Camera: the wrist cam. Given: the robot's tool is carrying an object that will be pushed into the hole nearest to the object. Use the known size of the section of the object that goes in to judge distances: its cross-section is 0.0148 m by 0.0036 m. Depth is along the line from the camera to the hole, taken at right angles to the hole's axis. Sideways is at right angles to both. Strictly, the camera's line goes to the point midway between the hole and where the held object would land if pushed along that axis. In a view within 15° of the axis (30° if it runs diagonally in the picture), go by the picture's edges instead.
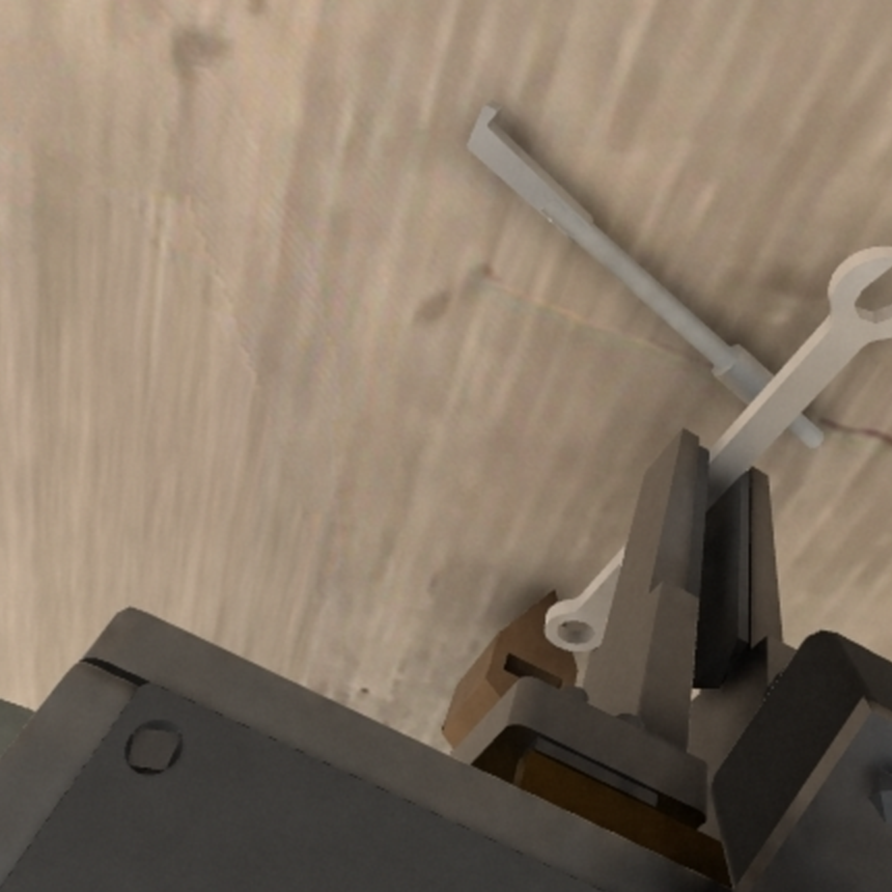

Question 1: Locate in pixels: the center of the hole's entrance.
(533, 674)

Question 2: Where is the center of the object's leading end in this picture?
(561, 641)

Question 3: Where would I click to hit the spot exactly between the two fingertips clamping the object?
(705, 476)

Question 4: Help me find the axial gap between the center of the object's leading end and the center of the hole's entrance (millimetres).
19.6 mm

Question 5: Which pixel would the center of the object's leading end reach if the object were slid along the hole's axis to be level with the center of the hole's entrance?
(527, 681)

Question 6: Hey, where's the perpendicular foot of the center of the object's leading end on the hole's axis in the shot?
(568, 634)

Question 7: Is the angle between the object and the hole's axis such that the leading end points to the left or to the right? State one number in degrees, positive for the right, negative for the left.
-1

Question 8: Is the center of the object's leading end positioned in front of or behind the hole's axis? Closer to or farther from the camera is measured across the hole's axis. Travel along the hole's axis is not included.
in front

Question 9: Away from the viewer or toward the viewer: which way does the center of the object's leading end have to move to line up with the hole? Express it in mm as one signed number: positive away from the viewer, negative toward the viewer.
2.9

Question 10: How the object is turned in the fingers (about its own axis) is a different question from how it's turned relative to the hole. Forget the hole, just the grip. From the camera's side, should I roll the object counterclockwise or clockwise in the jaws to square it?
clockwise

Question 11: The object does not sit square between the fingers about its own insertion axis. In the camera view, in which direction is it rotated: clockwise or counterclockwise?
Counterclockwise

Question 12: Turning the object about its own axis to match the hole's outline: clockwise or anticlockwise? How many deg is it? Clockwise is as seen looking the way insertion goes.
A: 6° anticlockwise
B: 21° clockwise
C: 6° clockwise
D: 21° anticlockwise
C

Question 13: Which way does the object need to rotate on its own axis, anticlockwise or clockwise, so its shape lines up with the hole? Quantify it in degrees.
clockwise, 6°
